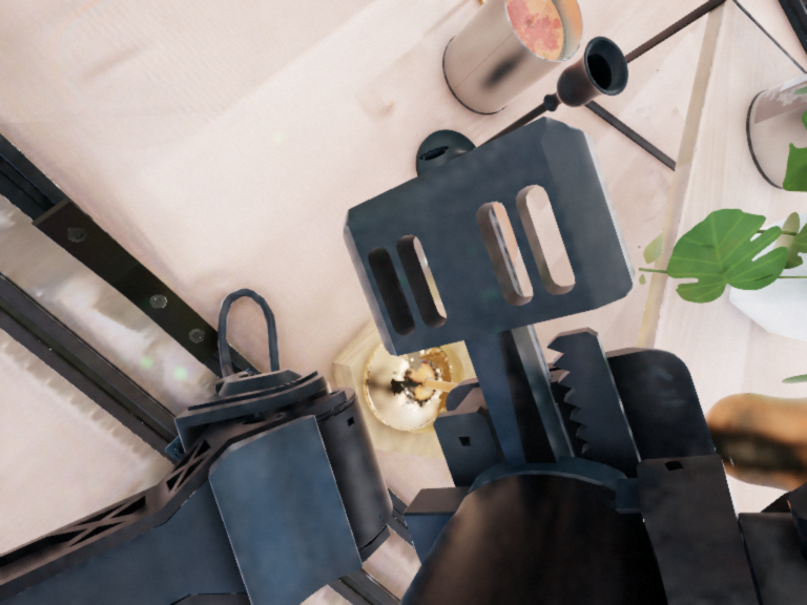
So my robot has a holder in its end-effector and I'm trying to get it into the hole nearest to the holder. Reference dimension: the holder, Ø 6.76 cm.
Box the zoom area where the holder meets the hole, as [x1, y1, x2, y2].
[300, 290, 520, 510]
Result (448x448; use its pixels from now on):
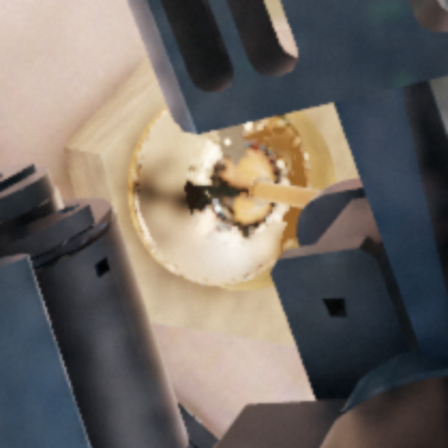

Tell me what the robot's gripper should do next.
Move the holder 13 mm away from the camera. Then slide it straight in.
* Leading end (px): (220, 184)
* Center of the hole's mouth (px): (252, 191)
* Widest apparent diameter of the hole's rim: 198 px
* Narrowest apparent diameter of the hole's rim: 173 px
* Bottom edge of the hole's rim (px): (233, 289)
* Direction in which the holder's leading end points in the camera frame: [-0.41, 0.08, 0.91]
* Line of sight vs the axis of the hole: 28°
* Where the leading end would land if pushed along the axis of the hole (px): (219, 183)
